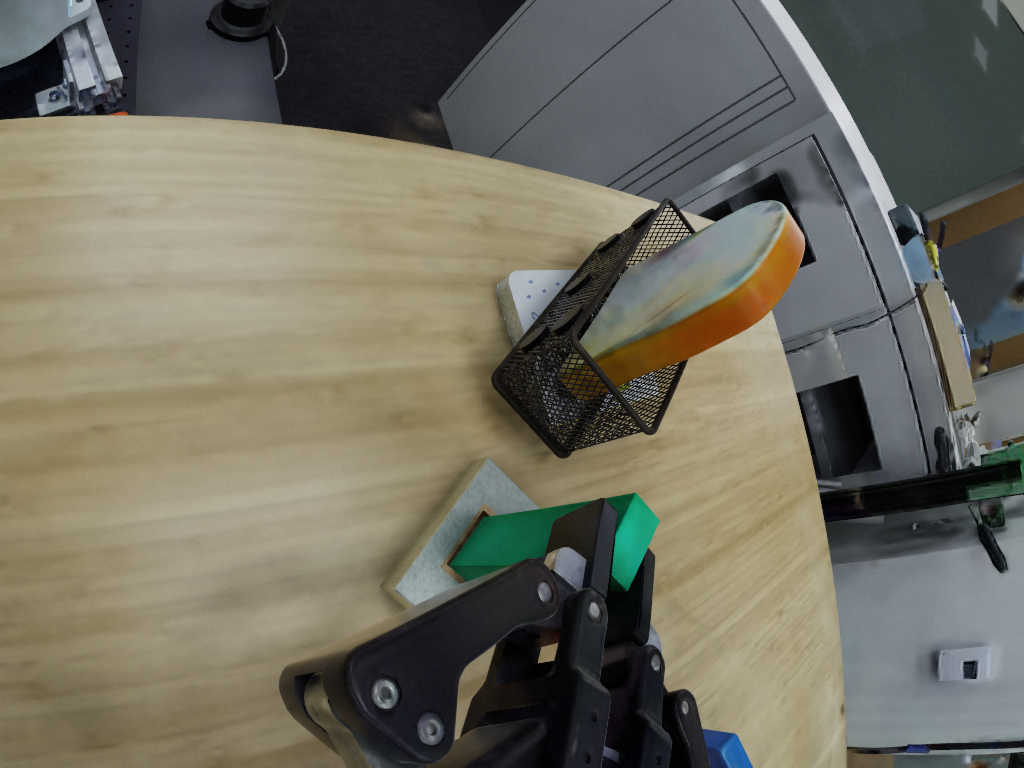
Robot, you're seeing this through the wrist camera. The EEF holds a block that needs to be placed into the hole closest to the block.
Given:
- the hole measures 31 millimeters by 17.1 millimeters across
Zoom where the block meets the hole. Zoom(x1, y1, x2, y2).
zoom(420, 420, 720, 720)
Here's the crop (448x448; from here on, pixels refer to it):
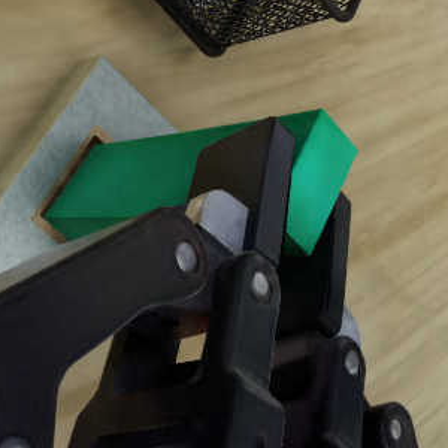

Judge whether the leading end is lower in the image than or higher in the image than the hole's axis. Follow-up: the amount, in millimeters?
1.4 mm lower

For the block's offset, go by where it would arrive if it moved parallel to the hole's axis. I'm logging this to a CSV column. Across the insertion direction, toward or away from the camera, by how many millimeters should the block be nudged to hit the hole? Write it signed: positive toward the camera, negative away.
-1.0

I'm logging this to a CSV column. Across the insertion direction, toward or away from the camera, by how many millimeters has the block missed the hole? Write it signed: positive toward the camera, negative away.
1.0

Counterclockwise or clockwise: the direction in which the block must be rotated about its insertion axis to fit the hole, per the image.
counterclockwise

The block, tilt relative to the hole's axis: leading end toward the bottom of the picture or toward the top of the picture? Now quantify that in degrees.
1.1° down

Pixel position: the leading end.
[86, 196]

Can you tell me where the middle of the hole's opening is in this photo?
[87, 191]

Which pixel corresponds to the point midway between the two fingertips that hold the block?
[279, 175]

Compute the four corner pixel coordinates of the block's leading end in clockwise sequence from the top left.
[95, 143], [127, 175], [77, 249], [42, 217]

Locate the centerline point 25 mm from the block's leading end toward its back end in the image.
[136, 193]

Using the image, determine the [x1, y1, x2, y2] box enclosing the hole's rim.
[39, 134, 132, 249]

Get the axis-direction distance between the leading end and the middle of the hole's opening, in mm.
0.9

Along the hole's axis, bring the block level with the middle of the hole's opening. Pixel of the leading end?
[84, 196]
